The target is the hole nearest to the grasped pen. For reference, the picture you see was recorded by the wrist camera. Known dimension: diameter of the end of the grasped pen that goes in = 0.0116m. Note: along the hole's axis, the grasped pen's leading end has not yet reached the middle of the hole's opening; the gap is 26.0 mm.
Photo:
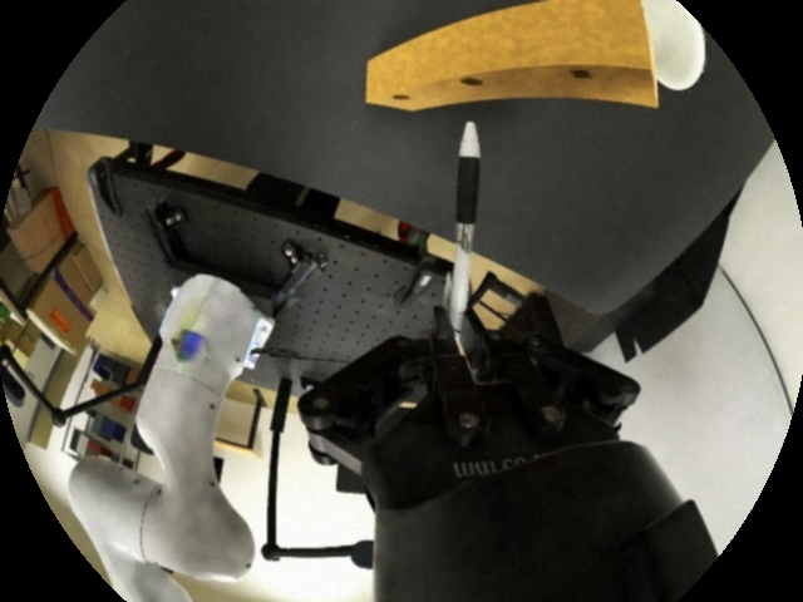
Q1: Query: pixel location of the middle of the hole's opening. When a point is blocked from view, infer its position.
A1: (471, 82)
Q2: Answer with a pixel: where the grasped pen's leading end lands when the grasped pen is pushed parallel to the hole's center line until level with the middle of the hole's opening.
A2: (471, 76)
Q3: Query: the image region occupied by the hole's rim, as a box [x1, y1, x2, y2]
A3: [460, 78, 483, 85]
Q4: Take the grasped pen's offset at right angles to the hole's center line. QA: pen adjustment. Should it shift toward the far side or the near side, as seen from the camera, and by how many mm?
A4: Far side, 9 mm
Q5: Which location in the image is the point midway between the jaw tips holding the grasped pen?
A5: (451, 321)
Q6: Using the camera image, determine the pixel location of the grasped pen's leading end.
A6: (470, 122)
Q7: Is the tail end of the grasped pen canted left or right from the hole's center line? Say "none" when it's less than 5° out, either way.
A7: none
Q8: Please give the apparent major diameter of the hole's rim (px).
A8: 23 px
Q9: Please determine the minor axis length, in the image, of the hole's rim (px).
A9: 7 px
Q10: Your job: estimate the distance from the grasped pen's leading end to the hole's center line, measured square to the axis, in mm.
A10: 9 mm
